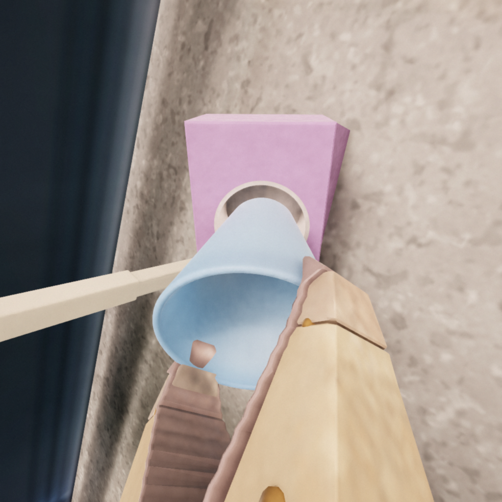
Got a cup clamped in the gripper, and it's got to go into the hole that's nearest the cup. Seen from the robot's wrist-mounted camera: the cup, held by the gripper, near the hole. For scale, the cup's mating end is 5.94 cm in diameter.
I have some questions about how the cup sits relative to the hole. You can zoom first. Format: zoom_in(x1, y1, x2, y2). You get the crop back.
zoom_in(160, 130, 430, 400)
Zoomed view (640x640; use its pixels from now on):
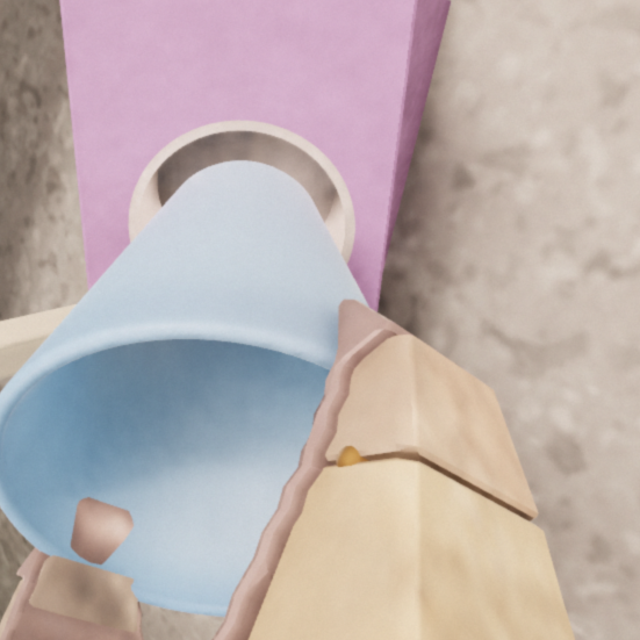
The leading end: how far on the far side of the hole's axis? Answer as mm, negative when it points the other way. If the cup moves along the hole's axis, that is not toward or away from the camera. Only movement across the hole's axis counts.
-5.1
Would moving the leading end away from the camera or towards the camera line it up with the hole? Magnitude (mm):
5.1 mm away
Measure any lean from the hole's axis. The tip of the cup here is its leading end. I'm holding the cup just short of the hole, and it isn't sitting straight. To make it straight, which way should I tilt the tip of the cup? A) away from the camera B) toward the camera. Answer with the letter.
A
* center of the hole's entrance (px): (240, 232)
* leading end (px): (243, 224)
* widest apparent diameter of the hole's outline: 207 px
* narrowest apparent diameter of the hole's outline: 189 px
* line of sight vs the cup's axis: 32.9°
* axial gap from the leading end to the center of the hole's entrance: 5.1 mm
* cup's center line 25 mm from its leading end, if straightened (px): (239, 263)
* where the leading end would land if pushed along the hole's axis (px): (244, 217)
